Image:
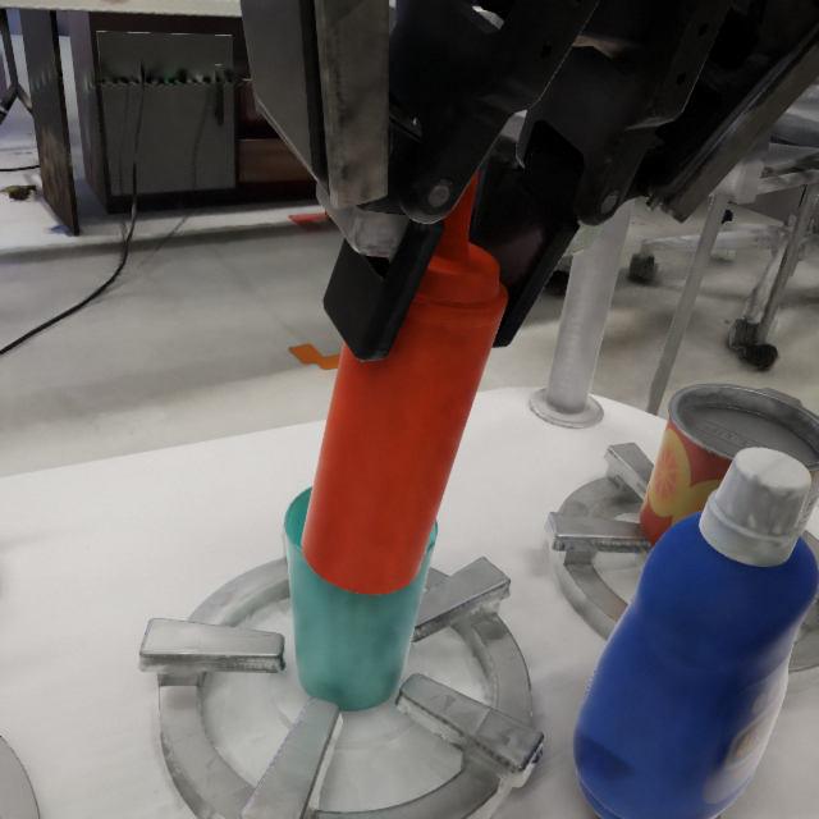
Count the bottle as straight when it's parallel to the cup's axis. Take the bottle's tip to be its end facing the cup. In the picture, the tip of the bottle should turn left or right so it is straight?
right
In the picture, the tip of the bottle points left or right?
left
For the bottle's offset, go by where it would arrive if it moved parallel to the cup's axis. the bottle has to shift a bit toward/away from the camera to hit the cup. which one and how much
away, 21 mm
